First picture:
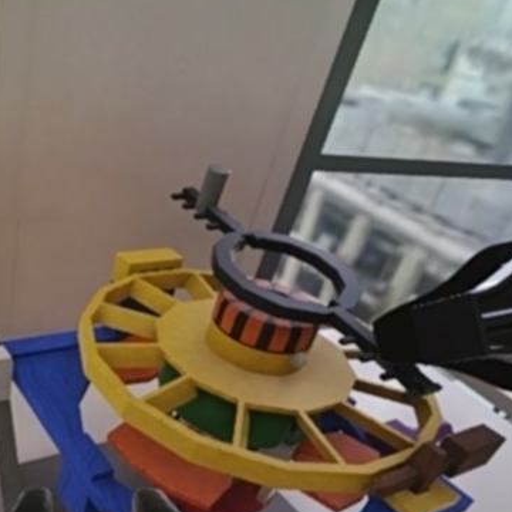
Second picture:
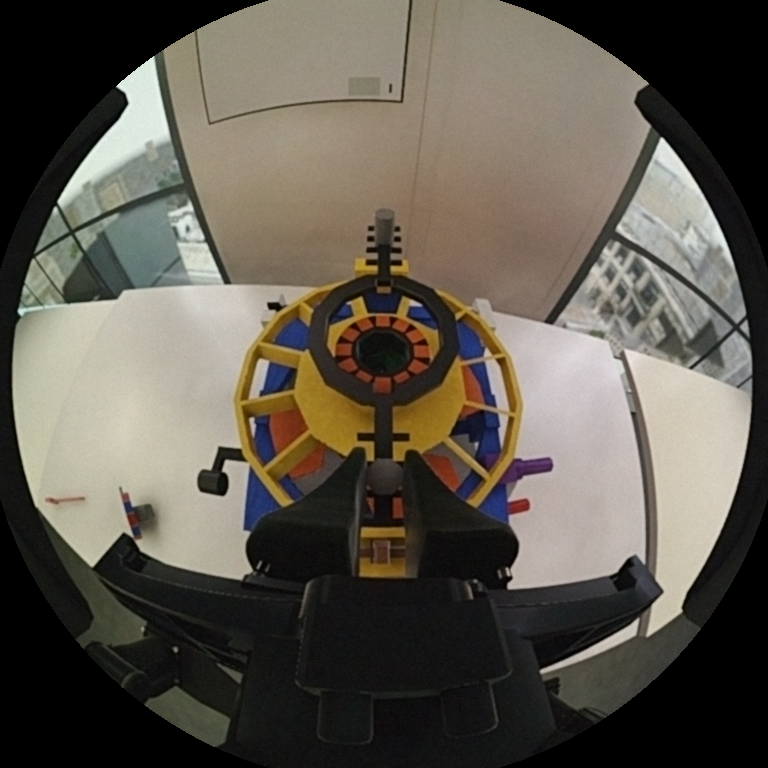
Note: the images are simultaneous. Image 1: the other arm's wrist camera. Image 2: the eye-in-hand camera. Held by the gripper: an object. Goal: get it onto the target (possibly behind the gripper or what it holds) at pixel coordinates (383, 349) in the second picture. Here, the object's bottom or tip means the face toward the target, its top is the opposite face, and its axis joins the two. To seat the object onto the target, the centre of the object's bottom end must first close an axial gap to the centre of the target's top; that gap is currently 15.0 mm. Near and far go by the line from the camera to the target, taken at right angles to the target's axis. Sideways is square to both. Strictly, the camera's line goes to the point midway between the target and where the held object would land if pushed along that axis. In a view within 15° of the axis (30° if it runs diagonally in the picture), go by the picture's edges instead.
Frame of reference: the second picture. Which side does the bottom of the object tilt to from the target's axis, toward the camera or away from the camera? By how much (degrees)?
7 degrees away

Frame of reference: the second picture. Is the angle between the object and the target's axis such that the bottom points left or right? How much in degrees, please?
1 degree right

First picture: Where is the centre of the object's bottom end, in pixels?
(281, 279)

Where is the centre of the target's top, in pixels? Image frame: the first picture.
(272, 301)

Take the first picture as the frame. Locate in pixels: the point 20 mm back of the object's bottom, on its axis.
(296, 249)

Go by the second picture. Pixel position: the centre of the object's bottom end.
(383, 335)

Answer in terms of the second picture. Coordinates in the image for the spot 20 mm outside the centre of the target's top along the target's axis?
(384, 329)

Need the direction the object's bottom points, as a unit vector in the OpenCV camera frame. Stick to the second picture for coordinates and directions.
[-0.02, 0.38, 0.93]

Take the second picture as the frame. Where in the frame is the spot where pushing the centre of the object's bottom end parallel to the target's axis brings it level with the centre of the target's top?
(382, 350)

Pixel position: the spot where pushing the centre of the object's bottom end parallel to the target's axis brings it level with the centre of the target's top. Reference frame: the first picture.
(272, 301)

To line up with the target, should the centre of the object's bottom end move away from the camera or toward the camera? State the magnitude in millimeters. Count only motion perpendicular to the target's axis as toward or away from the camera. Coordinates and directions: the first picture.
0.7 mm away
